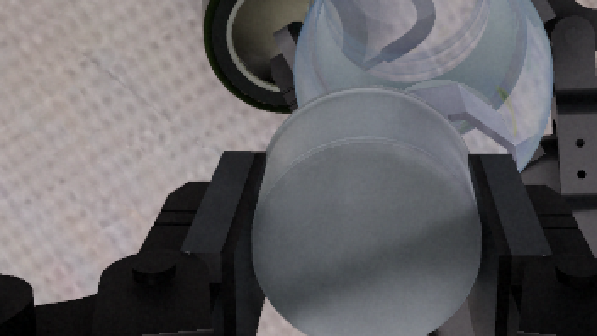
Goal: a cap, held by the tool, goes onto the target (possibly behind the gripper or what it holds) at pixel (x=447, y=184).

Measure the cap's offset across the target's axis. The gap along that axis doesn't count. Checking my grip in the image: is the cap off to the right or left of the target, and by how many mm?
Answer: Left, 13 mm
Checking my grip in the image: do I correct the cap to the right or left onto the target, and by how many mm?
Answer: Right, 13 mm
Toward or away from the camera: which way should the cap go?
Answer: Away from the camera
